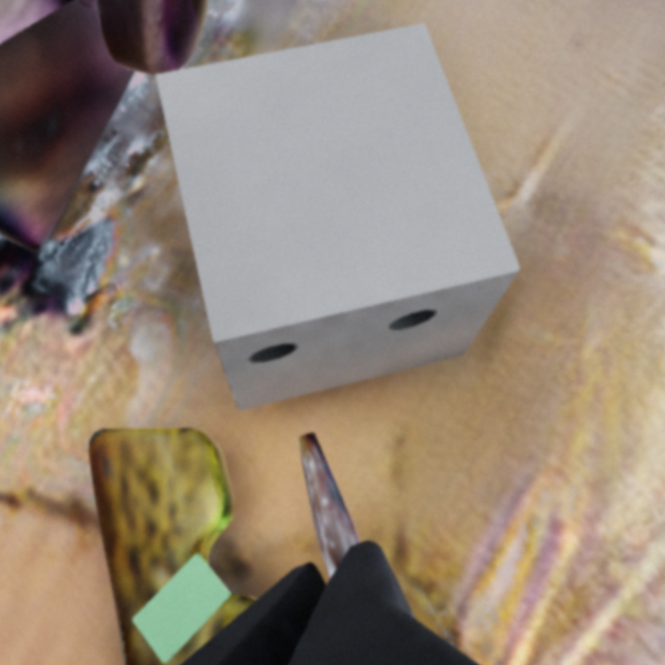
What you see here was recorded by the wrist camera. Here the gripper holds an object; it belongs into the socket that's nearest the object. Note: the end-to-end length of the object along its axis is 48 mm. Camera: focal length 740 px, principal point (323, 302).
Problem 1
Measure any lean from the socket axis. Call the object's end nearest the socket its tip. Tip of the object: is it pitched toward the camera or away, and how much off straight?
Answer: Away, 7°

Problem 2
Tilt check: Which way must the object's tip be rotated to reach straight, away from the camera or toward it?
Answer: The tip must be rotated 7° toward the camera.

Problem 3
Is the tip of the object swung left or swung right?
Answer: It's swung left.

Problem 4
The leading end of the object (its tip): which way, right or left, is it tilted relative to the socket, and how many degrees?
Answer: Left, 3°

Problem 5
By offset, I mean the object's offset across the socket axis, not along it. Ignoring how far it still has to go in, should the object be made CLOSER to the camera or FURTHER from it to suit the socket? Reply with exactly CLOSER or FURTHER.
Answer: FURTHER

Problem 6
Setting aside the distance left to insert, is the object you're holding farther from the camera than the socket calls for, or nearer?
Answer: Nearer

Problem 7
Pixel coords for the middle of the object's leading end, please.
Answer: (305, 435)

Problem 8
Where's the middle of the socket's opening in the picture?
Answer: (273, 353)

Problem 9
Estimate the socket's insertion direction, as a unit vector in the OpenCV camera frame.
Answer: [-0.25, -0.90, 0.35]

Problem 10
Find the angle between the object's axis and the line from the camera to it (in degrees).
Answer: 71

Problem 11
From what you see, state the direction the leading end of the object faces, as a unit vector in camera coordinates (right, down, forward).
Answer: [-0.29, -0.83, 0.47]

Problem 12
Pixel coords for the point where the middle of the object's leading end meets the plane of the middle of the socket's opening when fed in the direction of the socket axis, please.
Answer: (283, 346)

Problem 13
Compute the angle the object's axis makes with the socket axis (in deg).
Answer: 8
